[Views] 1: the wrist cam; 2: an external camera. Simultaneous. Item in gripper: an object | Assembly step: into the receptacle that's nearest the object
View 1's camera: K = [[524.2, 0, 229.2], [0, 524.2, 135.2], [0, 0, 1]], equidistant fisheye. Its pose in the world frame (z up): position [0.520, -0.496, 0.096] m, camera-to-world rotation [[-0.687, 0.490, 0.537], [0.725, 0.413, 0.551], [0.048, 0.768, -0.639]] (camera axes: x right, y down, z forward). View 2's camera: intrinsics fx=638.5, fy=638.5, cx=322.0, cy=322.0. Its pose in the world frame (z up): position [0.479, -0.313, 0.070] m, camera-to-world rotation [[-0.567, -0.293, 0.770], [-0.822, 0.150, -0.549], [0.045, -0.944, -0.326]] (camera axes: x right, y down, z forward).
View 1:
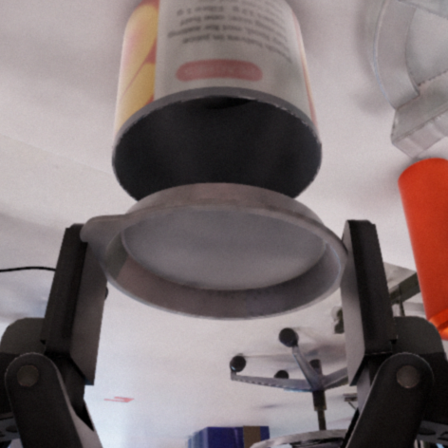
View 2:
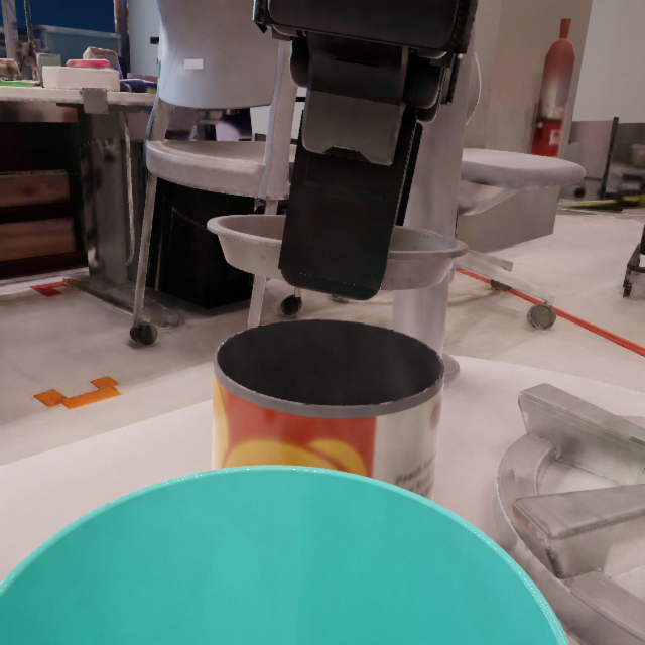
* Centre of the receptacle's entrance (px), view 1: (217, 168)
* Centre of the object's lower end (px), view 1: (223, 244)
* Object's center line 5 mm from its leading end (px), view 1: (222, 260)
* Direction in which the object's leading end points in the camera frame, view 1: [0.04, -0.75, 0.66]
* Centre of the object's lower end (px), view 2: (334, 266)
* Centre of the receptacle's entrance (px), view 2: (329, 356)
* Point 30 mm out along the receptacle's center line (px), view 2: (335, 248)
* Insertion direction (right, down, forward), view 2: [-0.05, 0.94, 0.33]
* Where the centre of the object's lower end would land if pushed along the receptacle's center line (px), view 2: (329, 356)
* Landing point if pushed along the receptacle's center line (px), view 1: (219, 168)

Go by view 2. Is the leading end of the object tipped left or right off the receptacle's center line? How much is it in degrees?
Left, 3°

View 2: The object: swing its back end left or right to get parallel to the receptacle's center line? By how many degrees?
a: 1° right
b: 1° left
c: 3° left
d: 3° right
c

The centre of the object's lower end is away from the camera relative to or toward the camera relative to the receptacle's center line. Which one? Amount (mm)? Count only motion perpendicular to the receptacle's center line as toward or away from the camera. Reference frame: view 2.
Toward, 0.6 mm

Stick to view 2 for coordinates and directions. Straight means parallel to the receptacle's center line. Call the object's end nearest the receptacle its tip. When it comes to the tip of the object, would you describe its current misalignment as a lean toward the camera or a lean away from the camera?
Toward

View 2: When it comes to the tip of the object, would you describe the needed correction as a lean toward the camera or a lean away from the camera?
Away
